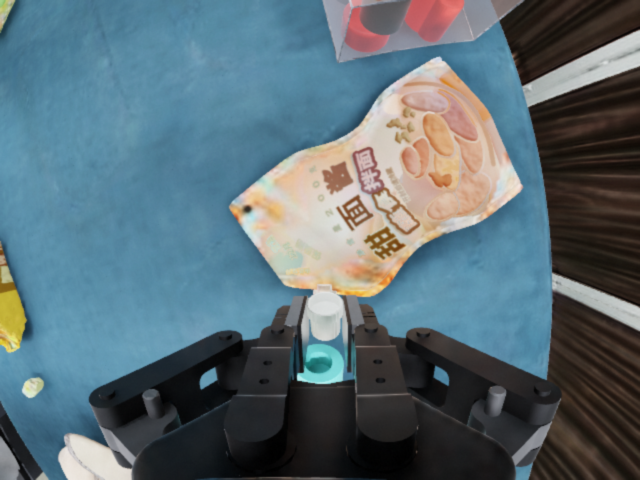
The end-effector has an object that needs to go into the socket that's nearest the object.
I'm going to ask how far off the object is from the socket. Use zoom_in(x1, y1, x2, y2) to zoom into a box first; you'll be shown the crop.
zoom_in(250, 280, 370, 400)
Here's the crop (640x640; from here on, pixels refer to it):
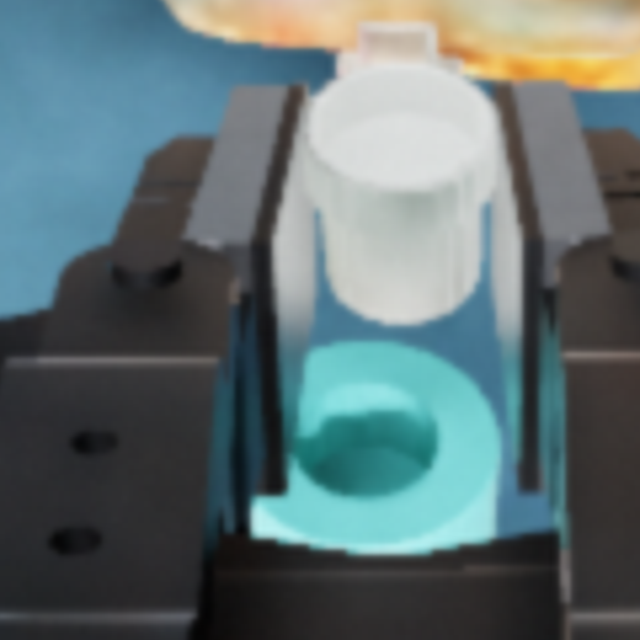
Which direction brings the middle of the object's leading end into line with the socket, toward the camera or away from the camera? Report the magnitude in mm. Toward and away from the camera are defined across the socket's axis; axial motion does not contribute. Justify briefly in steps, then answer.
Leading end at [403, 269], socket at [365, 439]
Gap along the axis ≈ 23.4 mm
Pushed straight in, it lands at [404, 418]
Its miss has a component of 20.7 px away from the camera
Scale that way ≈ 7.51 px/mm
Offset = 20.7 / 7.51 = 2.8 mm
Final answer: 2.8 mm toward
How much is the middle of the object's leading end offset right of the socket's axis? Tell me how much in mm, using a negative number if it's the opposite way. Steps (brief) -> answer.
Leading end at [403, 269], socket at [365, 439]
Gap along the axis ≈ 23.4 mm
Pushed straight in, it lands at [404, 418]
Its miss has a component of 39.1 px right
Scale that way ≈ 9.66 px/mm
Offset = 39.1 / 9.66 = 4.0 mm
Final answer: 4.0
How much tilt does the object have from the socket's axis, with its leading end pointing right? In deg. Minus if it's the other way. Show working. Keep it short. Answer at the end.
Leading end at [403, 269]
10 mm back along its center line: [401, 195]
If it were straight, that would be at [403, 195]
The difference has a component of 1.8 px left
At about 10.98 px/mm, that's 1.8 / 10.98 = 0.2 mm
Its back end leans asin(0.2 / 10) = 1° that way, so its leading end points right
Final answer: 1
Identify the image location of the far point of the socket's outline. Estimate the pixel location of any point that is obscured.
[365, 382]
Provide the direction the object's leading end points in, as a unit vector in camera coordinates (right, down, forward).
[0.03, 0.86, 0.52]
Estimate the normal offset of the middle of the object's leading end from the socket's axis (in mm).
4.9
